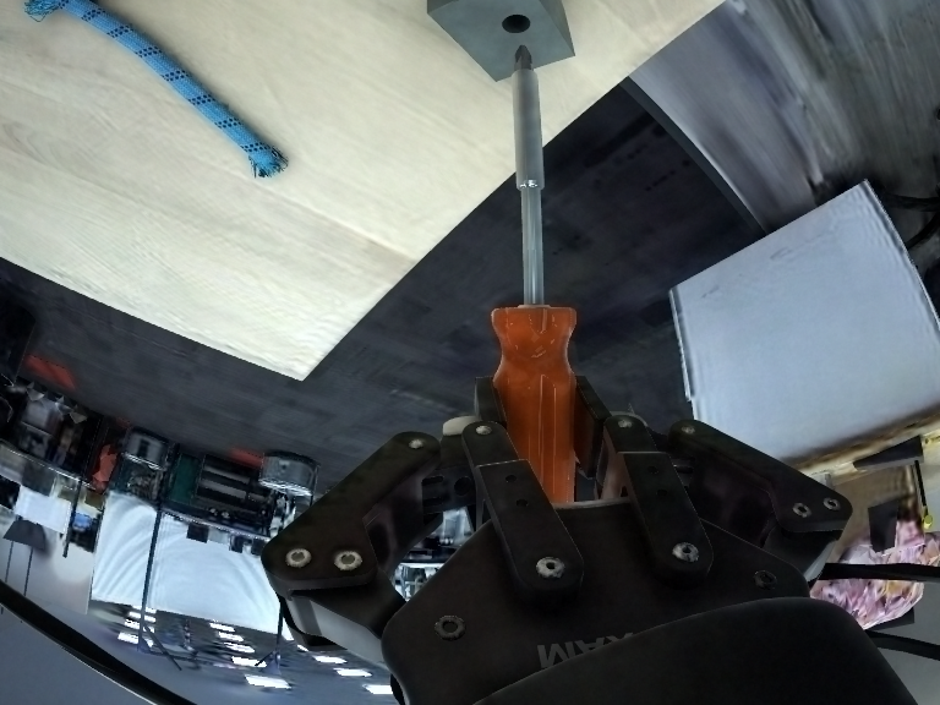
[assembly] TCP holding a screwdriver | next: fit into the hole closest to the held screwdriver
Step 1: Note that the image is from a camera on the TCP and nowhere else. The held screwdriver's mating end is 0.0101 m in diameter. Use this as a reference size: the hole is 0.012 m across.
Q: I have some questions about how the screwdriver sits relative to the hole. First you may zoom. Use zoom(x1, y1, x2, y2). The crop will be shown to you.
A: zoom(450, 0, 580, 130)
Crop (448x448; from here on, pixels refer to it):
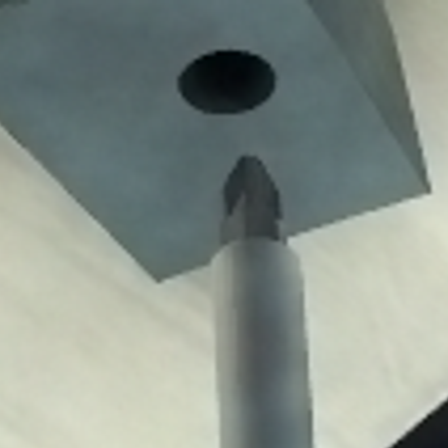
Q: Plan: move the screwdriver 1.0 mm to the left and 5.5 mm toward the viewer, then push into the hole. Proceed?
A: Not yet. That move goes the wrong way. Tilt the screwdriver's rear end 4° to the right and 8° toward the viewer, pivoting on its leading end. Move the screwdriver 1.0 mm to the left and 5.5 mm away from the viewer. Then push it straight in.
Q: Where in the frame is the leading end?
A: (248, 159)
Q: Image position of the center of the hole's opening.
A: (227, 83)
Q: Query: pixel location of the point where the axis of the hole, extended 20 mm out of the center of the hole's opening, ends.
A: (245, 196)
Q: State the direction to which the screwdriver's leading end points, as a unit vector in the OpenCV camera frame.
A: [-0.02, -1.00, -0.07]
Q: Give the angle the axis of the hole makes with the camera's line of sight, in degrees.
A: 45°
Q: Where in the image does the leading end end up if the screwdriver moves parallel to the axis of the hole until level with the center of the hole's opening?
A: (230, 52)
